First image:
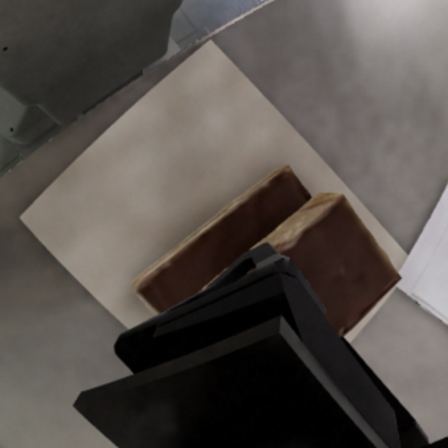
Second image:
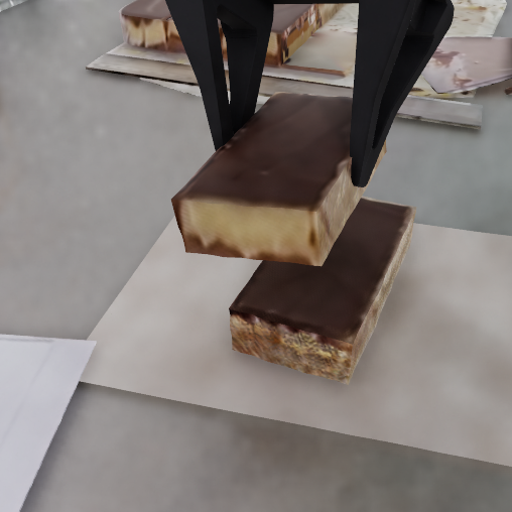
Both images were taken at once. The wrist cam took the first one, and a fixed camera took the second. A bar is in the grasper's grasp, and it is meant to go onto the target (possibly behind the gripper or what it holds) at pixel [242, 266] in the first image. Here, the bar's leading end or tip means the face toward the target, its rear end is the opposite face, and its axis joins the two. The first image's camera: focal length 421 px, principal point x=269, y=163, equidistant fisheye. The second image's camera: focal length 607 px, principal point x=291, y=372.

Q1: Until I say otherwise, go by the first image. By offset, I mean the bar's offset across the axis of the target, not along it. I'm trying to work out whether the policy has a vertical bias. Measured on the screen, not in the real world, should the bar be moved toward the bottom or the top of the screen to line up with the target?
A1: Top
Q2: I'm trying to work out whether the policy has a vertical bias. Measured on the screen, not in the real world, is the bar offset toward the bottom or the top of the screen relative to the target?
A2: Bottom
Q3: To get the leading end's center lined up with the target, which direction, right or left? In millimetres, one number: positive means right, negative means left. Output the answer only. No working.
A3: -13
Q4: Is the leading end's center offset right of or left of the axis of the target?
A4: Right
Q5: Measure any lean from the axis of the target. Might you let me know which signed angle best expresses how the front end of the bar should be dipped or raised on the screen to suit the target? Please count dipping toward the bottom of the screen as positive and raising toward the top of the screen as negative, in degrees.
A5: +4°
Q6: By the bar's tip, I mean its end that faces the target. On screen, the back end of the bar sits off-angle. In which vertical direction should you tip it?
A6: Up
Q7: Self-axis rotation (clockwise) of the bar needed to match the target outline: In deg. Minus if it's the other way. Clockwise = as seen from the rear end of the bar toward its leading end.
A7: 0
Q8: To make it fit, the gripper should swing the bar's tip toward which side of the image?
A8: Right
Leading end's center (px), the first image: x=280, y=293
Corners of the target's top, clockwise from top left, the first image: x=130, y=289, x=291, y=166, x=343, y=240, x=194, y=363
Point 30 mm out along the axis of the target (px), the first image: x=256, y=275
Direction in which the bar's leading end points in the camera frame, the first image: [-0.37, 0.02, 0.93]
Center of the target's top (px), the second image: x=330, y=250
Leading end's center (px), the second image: x=295, y=195
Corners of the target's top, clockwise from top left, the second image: x=317, y=184, x=416, y=204, x=349, y=341, x=226, y=307
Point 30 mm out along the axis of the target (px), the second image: x=334, y=191
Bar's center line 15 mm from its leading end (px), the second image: x=291, y=163
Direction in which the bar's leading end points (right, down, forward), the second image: [0.11, 0.70, 0.71]
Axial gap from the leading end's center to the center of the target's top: 27 mm
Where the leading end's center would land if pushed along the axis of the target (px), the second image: x=294, y=248
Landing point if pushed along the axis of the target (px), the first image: x=266, y=283
